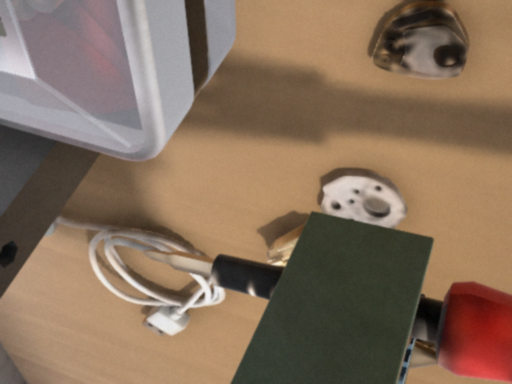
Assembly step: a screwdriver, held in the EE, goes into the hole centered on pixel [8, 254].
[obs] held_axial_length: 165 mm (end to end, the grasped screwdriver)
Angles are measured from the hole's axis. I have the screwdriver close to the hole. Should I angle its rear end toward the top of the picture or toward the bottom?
Bottom
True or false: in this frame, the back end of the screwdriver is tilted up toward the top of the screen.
True
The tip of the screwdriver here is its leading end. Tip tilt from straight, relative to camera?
5° away from the camera.
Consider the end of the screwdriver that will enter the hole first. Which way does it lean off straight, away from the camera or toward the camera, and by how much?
Away from the camera, 5°
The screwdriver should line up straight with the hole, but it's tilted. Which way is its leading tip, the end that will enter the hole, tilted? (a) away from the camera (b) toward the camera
a
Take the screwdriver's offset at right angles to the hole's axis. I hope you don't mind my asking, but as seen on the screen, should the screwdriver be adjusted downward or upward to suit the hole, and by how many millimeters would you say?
Downward, 9.4 mm
